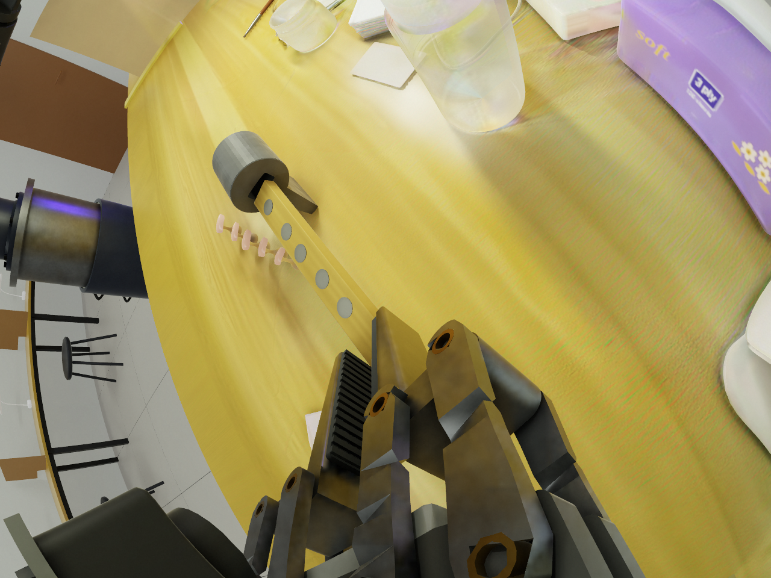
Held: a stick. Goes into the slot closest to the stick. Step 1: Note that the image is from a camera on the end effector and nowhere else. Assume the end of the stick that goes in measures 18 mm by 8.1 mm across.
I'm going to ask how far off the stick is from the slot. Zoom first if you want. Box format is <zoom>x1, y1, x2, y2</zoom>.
<zoom>210, 170, 330, 290</zoom>
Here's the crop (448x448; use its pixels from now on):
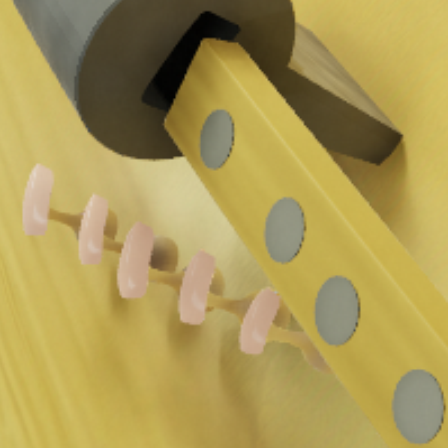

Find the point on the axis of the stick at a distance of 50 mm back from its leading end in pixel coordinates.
[332, 262]

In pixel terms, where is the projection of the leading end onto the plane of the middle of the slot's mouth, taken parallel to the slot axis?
[195, 76]

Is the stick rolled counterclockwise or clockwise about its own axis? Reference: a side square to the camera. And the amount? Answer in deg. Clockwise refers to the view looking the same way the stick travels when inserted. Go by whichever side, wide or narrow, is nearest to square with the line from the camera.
counterclockwise, 35.9°

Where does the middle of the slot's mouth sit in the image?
[189, 63]

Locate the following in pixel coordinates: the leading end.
[200, 83]

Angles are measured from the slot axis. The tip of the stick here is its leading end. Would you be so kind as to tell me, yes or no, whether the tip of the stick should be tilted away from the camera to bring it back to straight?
No

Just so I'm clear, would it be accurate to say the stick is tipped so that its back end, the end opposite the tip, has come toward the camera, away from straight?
Yes

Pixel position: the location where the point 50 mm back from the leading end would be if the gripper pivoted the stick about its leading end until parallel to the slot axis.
[337, 267]

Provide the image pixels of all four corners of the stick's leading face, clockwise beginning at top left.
[202, 34], [240, 42], [198, 129], [160, 124]

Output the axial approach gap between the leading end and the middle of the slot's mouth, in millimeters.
2.2 mm

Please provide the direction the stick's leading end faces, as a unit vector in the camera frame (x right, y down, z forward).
[-0.60, -0.69, 0.41]

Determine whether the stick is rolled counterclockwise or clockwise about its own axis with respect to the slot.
counterclockwise

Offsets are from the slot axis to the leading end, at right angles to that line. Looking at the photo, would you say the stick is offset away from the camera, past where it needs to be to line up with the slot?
Yes

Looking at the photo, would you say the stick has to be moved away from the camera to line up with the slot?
No
